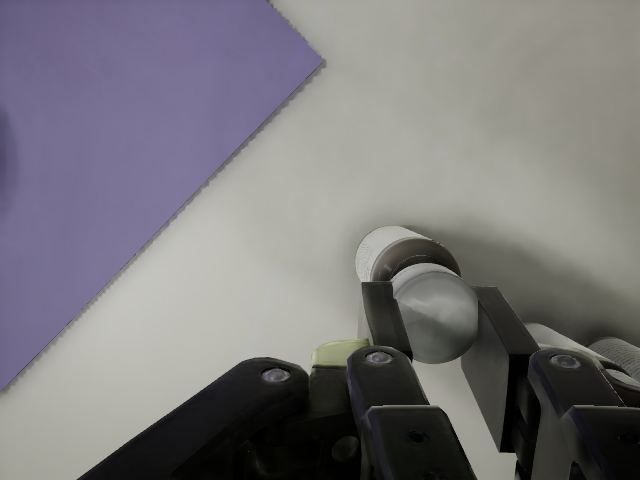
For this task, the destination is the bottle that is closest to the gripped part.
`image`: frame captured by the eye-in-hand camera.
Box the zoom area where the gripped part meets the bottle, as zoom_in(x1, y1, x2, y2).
zoom_in(350, 240, 500, 390)
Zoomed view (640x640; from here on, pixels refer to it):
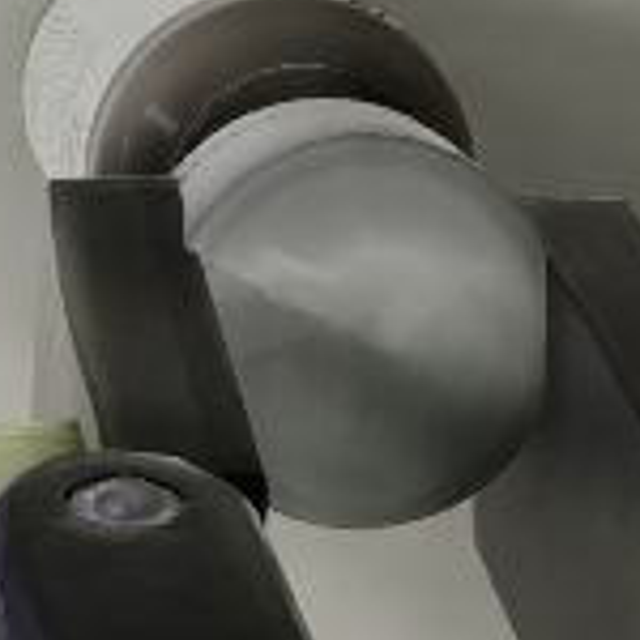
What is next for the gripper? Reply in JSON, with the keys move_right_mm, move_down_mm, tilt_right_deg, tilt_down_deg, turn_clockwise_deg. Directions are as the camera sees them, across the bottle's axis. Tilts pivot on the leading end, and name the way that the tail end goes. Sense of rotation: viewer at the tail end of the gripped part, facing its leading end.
{"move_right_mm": 0.9, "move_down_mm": -3.3, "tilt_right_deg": 0, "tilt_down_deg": -1, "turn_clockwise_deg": 0}
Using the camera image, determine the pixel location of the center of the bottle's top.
[313, 209]
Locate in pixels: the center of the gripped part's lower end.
[320, 286]
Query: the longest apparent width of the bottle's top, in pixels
276 px
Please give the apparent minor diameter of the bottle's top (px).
269 px
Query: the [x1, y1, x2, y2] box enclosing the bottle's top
[176, 71, 450, 345]
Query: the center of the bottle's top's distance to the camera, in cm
18.4 cm
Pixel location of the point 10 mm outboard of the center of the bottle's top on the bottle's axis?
[344, 234]
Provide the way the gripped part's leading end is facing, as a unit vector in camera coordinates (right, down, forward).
[-0.04, -0.10, 0.99]
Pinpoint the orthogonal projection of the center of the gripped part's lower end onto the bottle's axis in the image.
[336, 228]
